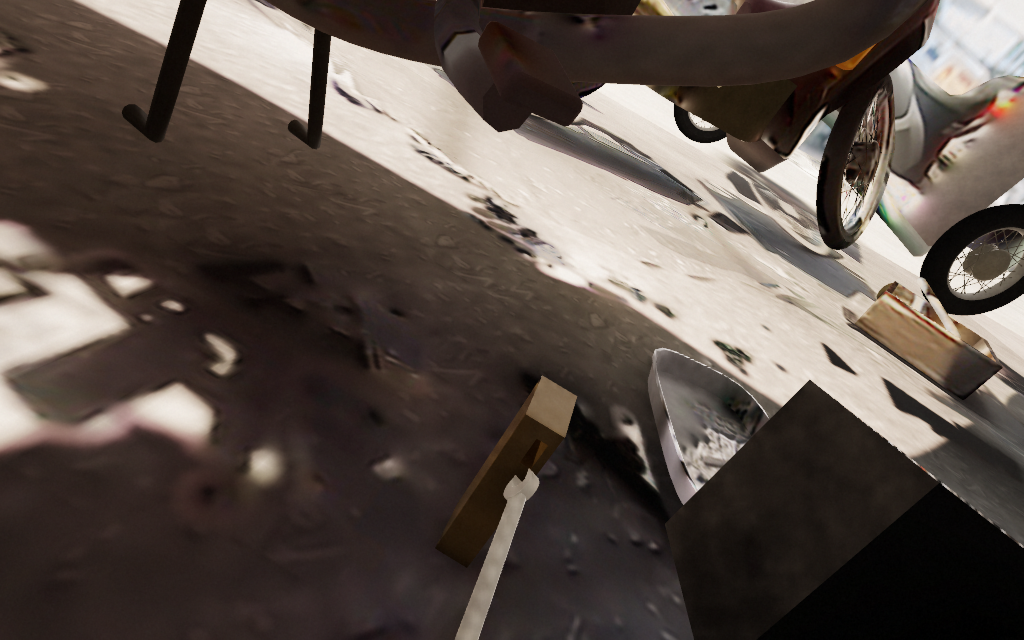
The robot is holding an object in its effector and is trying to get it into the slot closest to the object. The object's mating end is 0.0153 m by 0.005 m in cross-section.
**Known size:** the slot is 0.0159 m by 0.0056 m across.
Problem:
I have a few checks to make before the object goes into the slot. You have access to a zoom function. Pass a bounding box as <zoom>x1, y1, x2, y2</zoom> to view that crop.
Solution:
<zoom>400, 370, 620, 590</zoom>
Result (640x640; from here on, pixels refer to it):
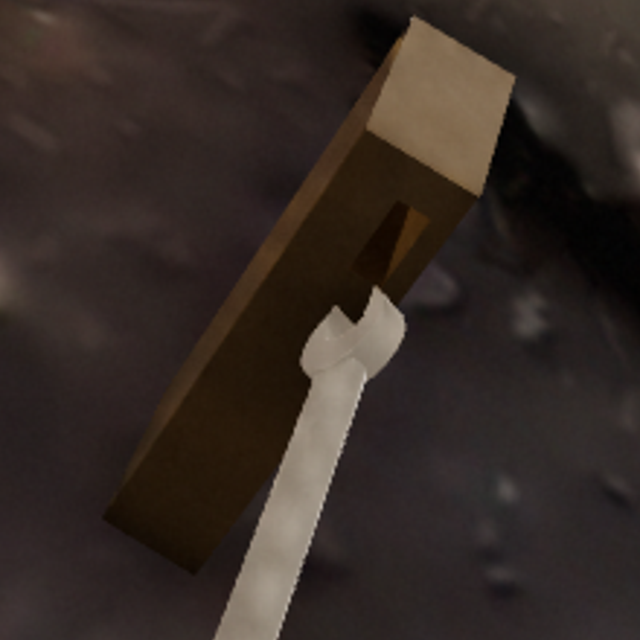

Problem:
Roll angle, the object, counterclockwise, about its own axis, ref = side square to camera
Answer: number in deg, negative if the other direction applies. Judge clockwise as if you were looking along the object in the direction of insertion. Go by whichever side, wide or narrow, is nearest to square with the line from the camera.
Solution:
-35

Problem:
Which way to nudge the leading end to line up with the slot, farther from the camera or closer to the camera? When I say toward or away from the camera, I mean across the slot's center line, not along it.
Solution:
Closer

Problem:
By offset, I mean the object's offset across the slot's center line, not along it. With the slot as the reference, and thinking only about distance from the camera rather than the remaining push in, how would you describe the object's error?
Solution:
Further from the camera than the target

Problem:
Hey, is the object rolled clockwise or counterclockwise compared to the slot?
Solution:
Clockwise

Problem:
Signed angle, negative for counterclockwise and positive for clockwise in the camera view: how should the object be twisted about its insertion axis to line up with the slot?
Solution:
-23°
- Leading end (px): (365, 306)
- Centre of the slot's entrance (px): (389, 244)
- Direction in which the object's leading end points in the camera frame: [0.26, -0.39, 0.88]
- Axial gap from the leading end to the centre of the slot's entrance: 0.0072 m
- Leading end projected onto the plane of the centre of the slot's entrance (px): (377, 275)
